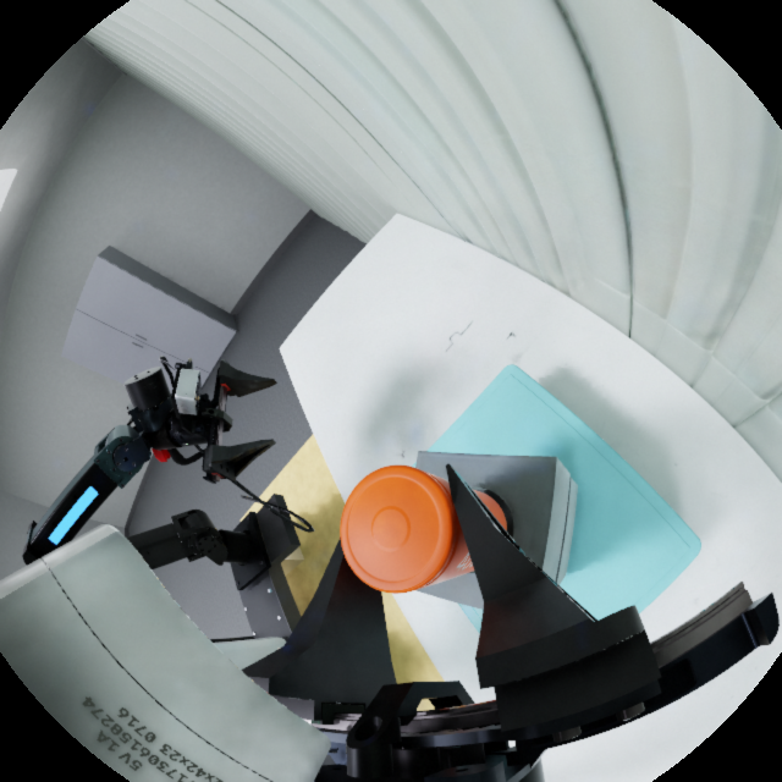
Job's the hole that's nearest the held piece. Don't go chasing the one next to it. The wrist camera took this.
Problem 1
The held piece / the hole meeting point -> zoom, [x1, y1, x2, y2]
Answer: [330, 410, 570, 650]
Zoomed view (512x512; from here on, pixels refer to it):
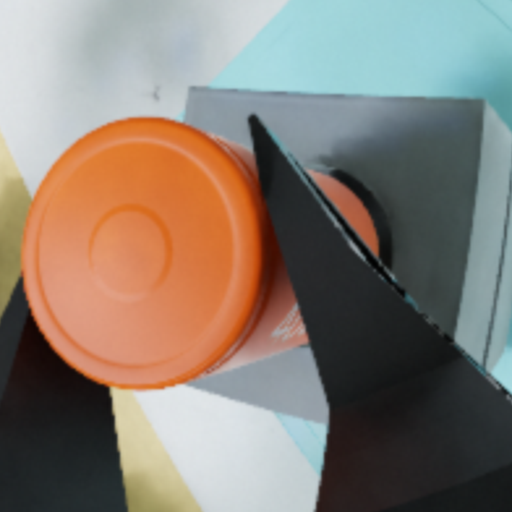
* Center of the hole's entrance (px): (301, 256)
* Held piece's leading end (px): (292, 256)
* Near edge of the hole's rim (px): (393, 247)
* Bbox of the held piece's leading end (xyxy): [212, 171, 379, 342]
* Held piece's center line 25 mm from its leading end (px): (256, 256)
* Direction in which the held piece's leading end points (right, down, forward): [0.53, 0.38, 0.76]
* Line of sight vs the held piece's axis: 19°
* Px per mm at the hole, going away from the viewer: 3.4
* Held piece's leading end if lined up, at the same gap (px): (291, 256)
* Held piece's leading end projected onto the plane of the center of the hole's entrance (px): (301, 256)
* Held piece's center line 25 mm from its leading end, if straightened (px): (250, 259)
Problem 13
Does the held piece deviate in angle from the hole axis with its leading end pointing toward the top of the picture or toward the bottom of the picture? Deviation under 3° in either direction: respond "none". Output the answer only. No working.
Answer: none
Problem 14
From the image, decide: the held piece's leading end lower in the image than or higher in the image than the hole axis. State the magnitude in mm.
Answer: 0 mm
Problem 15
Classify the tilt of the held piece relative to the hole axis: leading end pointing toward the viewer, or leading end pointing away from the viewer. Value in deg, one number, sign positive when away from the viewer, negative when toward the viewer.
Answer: 4
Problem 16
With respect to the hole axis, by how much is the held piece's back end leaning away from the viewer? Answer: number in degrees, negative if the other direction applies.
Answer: -4
